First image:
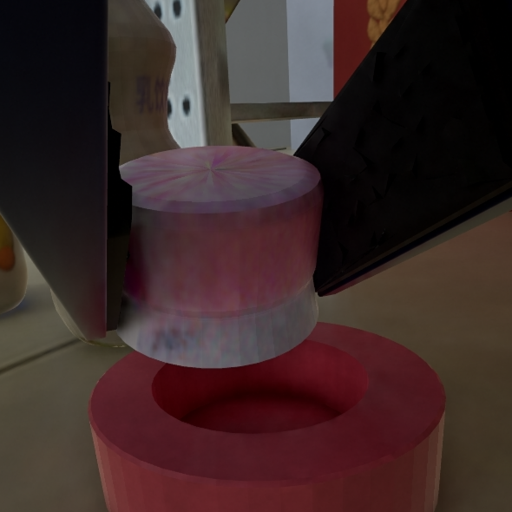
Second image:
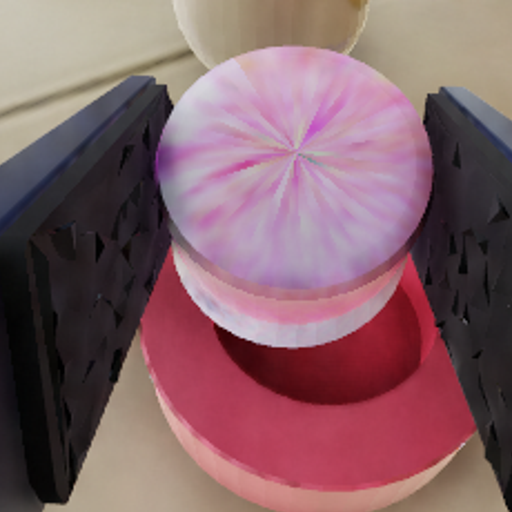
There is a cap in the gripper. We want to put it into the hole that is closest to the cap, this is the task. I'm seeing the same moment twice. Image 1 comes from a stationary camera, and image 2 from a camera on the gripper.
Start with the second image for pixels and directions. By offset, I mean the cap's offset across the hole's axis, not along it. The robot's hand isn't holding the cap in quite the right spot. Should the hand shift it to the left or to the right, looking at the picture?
It should shift it to the right.

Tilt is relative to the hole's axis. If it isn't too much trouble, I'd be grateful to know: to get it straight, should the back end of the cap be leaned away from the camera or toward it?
Away

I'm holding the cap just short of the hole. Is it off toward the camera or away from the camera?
It's off away from the camera.

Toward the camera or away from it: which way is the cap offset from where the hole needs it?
Away

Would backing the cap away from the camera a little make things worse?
Yes
